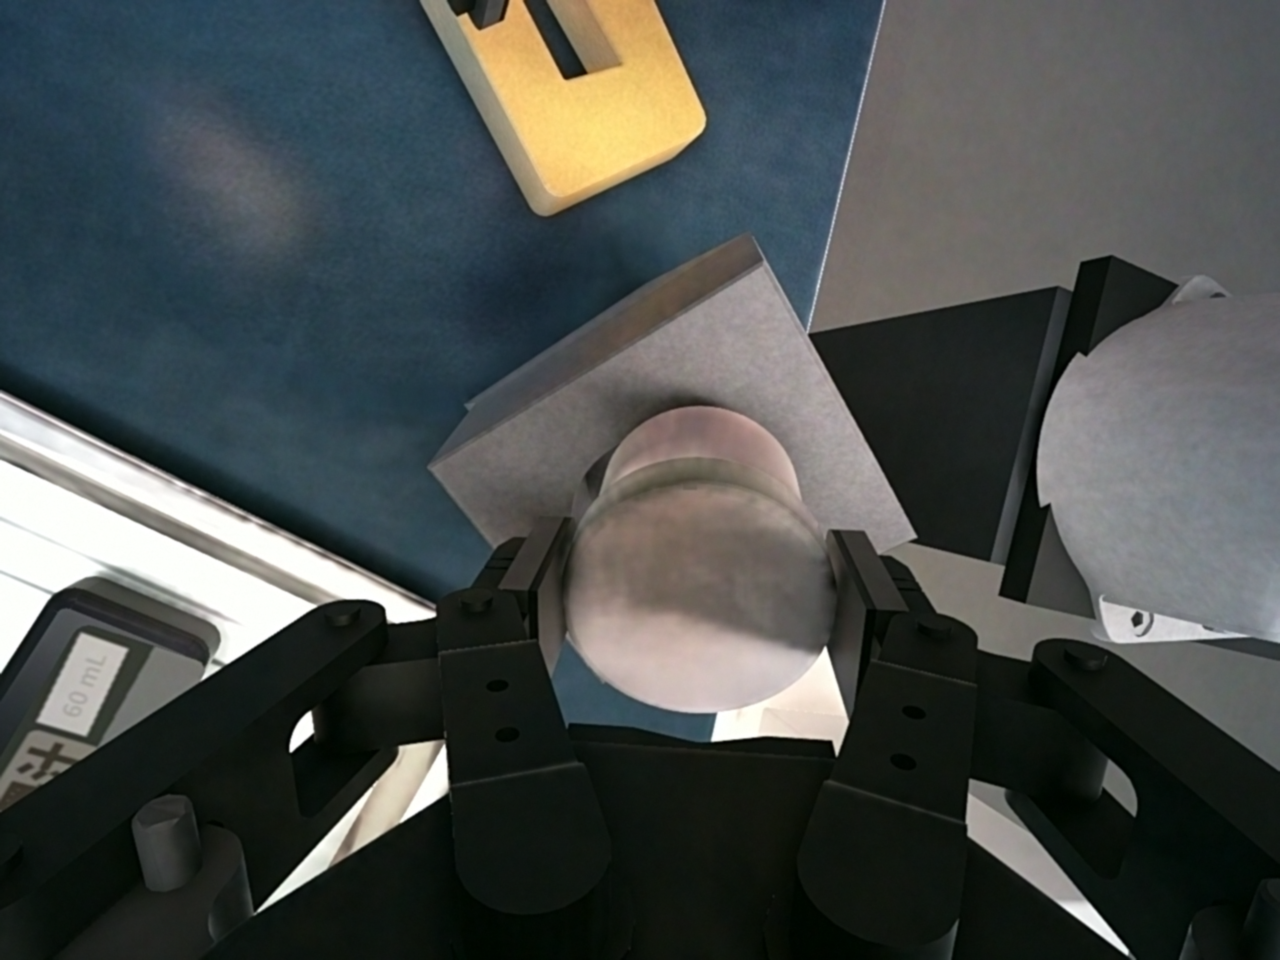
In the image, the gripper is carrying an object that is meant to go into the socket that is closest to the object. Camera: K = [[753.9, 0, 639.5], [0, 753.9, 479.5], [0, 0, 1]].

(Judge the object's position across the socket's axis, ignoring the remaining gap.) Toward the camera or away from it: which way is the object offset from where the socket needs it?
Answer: Toward
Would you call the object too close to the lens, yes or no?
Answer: Yes
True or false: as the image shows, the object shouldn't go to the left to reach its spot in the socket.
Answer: False
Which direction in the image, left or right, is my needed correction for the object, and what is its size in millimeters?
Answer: Left, 7.4 mm
